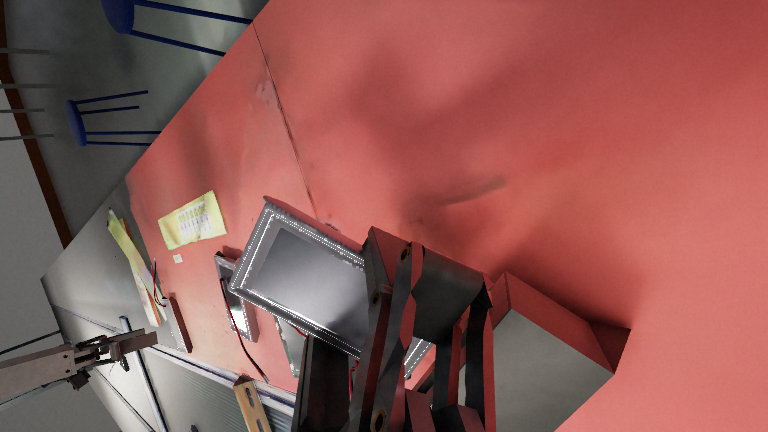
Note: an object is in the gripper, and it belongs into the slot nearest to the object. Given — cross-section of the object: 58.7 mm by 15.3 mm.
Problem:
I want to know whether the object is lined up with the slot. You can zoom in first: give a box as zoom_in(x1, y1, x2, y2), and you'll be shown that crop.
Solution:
zoom_in(180, 72, 540, 432)
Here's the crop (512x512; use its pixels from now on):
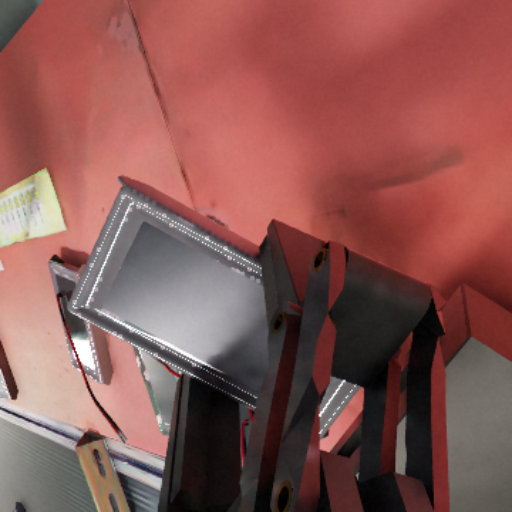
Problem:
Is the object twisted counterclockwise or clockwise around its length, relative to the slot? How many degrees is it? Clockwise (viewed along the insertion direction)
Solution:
Counterclockwise, 1°
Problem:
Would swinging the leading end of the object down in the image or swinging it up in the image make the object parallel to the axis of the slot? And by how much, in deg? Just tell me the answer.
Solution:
Down, 5°
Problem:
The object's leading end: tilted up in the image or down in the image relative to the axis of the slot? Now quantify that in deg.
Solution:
Up, 5°
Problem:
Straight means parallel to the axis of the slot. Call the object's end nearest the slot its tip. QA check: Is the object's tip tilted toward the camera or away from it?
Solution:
The tip is tilted 8° away from the camera.
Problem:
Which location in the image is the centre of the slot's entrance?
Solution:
x=369, y=422
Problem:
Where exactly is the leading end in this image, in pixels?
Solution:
x=364, y=387
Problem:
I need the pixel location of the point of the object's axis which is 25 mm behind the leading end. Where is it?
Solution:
x=308, y=356
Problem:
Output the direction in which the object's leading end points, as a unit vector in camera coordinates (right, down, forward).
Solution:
[0.87, 0.49, 0.06]
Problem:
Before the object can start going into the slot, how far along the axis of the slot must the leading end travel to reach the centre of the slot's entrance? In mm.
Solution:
8.0 mm
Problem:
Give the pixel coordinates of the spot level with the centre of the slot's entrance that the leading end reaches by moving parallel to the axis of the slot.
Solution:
x=381, y=399
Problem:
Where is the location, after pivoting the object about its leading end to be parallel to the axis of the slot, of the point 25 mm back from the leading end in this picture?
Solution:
x=309, y=350
